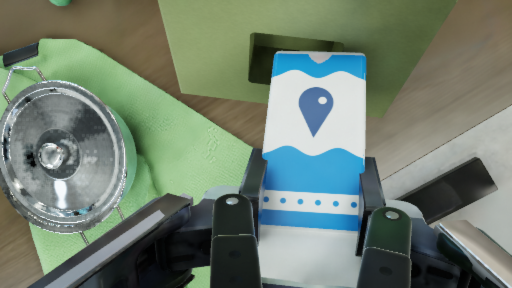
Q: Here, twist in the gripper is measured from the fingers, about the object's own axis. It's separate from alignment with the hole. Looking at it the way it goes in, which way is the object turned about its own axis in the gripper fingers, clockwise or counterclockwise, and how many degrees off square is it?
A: 4° counterclockwise
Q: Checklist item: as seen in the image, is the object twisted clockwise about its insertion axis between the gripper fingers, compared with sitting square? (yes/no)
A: No
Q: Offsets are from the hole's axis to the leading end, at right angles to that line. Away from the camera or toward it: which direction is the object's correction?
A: Toward the camera.
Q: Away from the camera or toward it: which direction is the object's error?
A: Away from the camera.
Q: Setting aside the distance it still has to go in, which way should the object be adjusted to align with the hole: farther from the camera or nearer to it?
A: Nearer
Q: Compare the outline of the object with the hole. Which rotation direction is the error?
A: Counterclockwise
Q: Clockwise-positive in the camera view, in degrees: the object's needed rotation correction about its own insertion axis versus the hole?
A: 10°
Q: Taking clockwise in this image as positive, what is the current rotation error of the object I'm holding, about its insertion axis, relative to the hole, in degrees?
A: -10°
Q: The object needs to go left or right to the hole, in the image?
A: Left
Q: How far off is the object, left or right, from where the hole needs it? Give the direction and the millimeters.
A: 12.7 mm right
